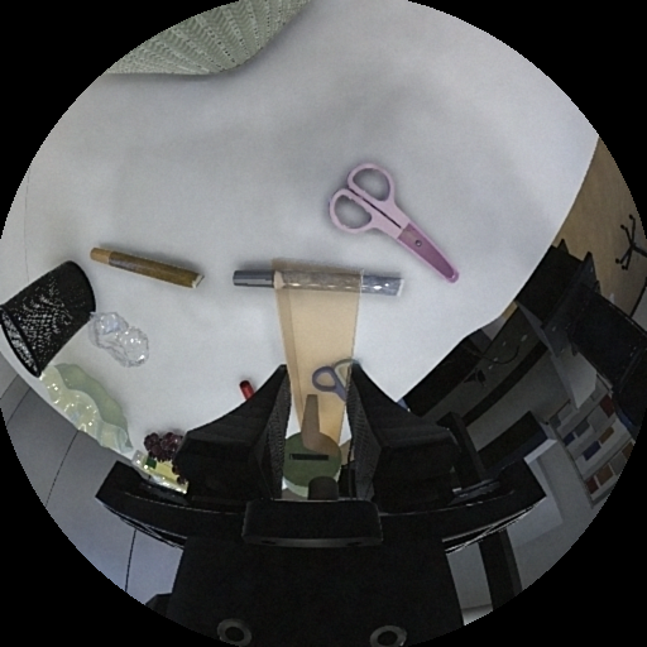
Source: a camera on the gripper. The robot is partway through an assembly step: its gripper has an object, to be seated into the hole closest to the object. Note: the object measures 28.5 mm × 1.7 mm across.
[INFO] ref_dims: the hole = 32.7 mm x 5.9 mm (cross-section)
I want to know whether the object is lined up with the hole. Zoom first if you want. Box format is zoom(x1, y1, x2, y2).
zoom(230, 350, 360, 480)
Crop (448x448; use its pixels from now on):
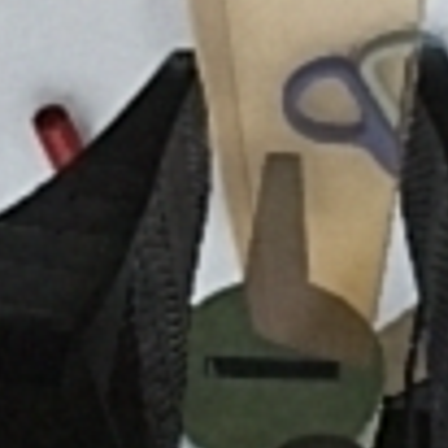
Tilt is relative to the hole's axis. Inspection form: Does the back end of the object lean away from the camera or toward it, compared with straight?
The back end leans 7° toward the camera.
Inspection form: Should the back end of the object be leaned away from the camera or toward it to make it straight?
The back end should be leaned 7° away from the camera.
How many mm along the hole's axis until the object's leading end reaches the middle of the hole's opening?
Unclear from this far: probably 3 to 26 mm. A closer look would help.
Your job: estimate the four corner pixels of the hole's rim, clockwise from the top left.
[210, 356], [334, 360], [334, 379], [208, 375]
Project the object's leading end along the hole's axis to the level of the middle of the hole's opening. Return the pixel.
[310, 380]
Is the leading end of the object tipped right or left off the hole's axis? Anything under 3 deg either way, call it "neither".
neither
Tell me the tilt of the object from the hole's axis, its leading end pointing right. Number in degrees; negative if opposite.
1
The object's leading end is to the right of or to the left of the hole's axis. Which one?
right
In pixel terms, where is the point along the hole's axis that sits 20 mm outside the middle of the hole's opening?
[268, 337]
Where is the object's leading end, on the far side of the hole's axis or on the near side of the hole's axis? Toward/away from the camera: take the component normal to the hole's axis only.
near side
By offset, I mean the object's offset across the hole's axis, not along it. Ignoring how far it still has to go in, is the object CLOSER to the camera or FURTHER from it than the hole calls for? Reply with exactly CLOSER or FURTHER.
CLOSER
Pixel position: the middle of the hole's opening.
[271, 368]
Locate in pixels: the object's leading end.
[310, 349]
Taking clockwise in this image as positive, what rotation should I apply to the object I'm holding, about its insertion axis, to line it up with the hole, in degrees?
-18°
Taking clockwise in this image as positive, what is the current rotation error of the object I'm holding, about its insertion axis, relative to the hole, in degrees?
+18°
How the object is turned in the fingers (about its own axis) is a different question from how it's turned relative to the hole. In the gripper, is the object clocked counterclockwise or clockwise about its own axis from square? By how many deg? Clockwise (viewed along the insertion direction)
19 deg clockwise
